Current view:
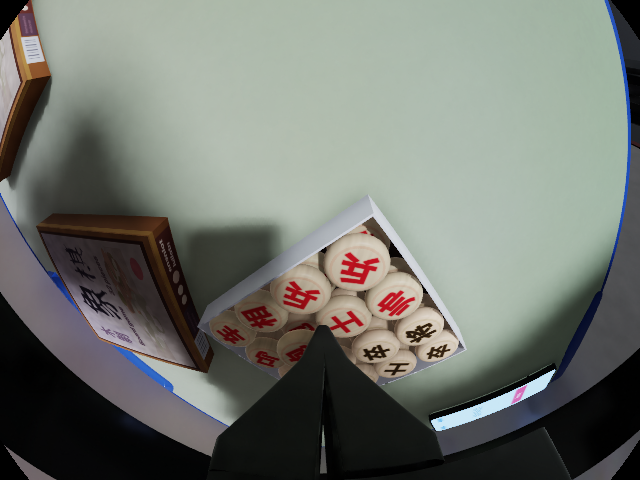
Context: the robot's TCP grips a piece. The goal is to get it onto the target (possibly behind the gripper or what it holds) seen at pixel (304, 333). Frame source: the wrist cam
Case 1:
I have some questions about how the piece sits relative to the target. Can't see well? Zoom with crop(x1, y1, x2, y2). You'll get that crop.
crop(240, 280, 340, 380)
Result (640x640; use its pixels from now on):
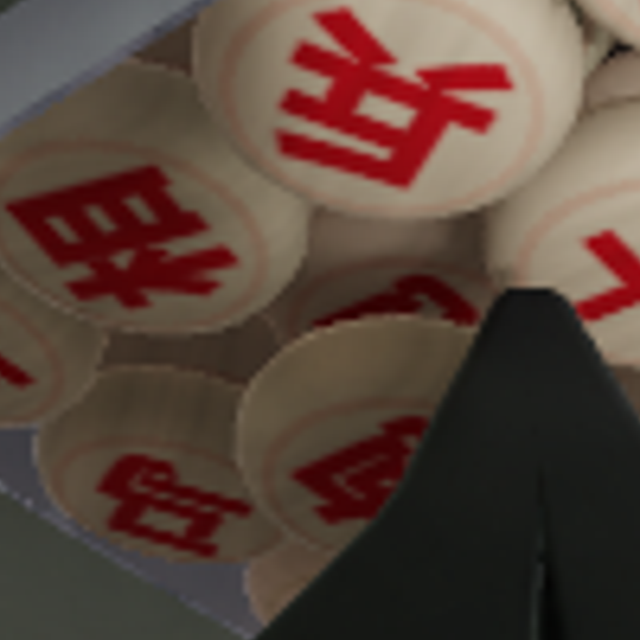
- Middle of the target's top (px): (413, 341)
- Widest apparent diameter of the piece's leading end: 317 px
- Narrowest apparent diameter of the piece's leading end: 199 px
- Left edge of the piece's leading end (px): (251, 394)
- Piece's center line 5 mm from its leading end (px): (406, 460)
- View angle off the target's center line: 52.9°
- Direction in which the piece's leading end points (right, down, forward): [0.01, -0.45, 0.89]
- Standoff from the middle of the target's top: 10.2 mm
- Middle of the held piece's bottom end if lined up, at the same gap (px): (402, 438)
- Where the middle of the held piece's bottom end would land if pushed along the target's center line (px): (421, 314)
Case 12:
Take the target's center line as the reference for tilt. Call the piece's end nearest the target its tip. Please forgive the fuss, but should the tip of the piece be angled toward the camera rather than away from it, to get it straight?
Yes
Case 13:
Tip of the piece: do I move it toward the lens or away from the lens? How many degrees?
Toward the lens, 5.5°
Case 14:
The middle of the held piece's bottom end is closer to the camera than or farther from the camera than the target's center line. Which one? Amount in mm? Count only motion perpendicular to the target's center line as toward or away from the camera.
Closer, 3.9 mm
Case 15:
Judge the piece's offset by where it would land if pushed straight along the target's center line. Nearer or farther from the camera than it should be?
nearer
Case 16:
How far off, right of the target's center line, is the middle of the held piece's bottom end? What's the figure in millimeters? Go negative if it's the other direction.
0.4
